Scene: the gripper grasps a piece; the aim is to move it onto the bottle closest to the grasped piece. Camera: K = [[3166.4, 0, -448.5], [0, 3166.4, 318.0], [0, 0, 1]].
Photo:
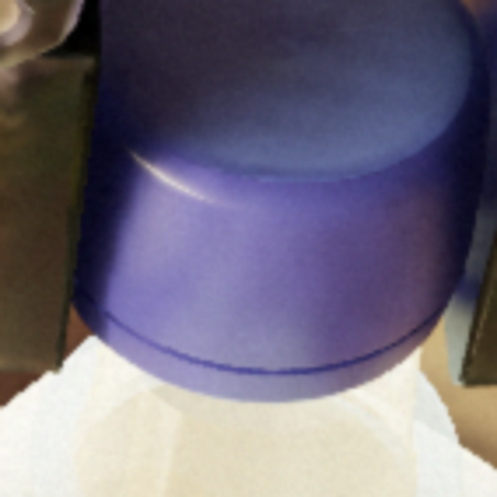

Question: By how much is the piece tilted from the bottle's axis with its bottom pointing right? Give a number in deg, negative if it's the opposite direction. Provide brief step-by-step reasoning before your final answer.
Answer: Bottom at [251, 255]
20 mm back along its center line: [280, 66]
If it were straight, that would be at [274, 67]
The difference has a component of 6.6 px right
At about 14.84 px/mm, that's 6.6 / 14.84 = 0.4 mm
Its tail end leans asin(0.4 / 20) = 1° that way, so its bottom points left
Answer: -1
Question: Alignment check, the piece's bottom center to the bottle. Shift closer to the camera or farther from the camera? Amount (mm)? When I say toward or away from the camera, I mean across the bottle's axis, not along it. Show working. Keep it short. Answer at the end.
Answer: Bottom at [251, 255], bottle at [263, 308]
Gap along the axis ≈ 2.6 mm
Pushed straight on, it lands at [248, 278]
Its miss has a component of 27.8 px farther from the camera
Scale that way ≈ 10.31 px/mm
Offset = 27.8 / 10.31 = 2.7 mm
Answer: 2.7 mm closer
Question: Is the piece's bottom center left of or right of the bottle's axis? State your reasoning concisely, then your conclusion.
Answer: Bottom at [251, 255], bottle at [263, 308]
Gap along the axis ≈ 2.6 mm
Pushed straight on, it lands at [248, 278]
Its miss has a component of 18.6 px left
Scale that way ≈ 13.8 px/mm
Offset = 18.6 / 13.8 = 1.3 mm
Answer: Left
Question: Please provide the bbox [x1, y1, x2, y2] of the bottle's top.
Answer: [107, 193, 420, 430]
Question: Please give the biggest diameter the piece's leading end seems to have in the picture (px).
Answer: 405
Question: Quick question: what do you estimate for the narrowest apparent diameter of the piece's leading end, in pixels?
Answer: 296
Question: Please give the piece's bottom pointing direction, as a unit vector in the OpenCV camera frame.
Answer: [0.07, 0.64, 0.77]
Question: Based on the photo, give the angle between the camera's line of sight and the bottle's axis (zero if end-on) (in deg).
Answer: 40
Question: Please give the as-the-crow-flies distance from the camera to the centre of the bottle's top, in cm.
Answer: 24.0 cm
